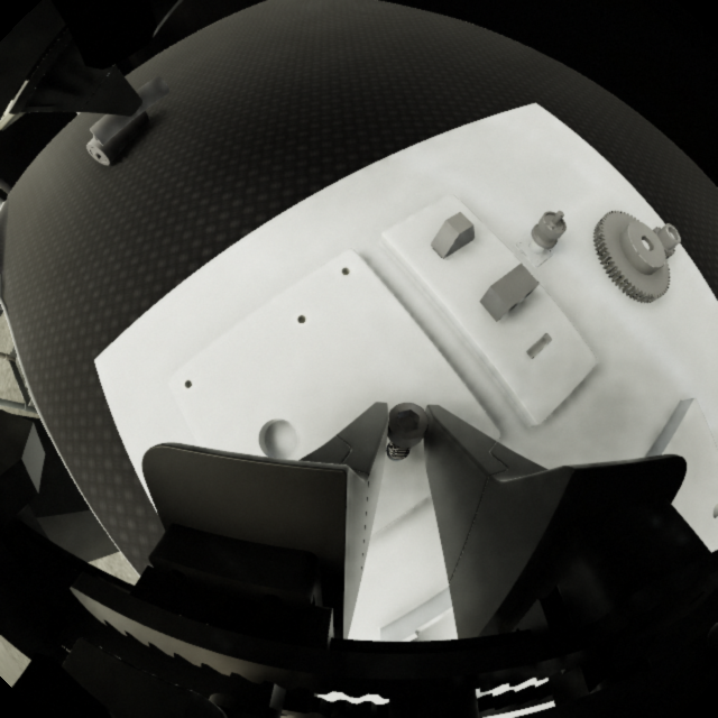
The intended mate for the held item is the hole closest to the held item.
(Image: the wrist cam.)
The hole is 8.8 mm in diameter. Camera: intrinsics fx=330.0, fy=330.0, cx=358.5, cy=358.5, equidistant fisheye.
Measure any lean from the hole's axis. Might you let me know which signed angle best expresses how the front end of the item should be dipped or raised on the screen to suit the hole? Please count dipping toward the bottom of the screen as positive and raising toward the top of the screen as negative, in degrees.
-20.7°
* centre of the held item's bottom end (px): (399, 449)
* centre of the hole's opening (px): (397, 450)
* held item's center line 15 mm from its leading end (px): (403, 435)
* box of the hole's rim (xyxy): [386, 439, 408, 461]
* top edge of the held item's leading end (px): (398, 439)
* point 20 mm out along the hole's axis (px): (401, 452)

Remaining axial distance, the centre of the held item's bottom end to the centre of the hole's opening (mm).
Unclear from nearly end-on: roughly 1 to 15 mm. A side view would help.
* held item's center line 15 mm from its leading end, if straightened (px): (402, 450)
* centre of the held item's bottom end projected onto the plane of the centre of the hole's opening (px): (398, 449)
